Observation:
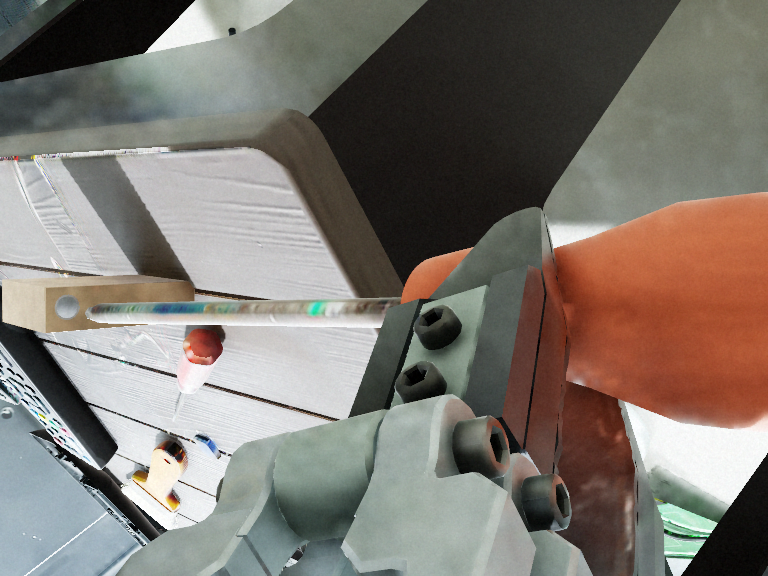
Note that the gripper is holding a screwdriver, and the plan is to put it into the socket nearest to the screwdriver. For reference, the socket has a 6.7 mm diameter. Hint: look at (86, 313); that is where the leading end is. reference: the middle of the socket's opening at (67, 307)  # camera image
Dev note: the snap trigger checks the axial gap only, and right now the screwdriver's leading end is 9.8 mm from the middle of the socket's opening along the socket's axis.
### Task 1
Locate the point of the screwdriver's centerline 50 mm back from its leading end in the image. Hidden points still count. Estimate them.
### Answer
(171, 313)
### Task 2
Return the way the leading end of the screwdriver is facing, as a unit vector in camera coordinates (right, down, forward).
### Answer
[-0.69, 0.02, 0.73]
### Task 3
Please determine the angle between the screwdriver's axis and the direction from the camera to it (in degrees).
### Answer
24 degrees
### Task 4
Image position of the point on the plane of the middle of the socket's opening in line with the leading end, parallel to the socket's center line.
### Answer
(71, 309)
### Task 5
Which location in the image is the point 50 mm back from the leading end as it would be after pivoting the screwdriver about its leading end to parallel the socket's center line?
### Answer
(175, 332)
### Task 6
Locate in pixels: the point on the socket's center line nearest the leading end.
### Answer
(82, 310)
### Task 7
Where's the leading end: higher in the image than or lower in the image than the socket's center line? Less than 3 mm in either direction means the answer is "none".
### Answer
none
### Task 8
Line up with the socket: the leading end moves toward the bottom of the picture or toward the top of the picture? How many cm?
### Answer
Up, 0.05 cm
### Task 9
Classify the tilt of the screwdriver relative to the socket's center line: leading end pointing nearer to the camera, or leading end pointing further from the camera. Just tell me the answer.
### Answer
Further
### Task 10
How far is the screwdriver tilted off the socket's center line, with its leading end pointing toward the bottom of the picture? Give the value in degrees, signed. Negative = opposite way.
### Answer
5
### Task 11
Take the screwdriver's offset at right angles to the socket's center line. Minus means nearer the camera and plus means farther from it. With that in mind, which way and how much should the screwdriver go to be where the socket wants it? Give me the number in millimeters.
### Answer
-1.5 mm
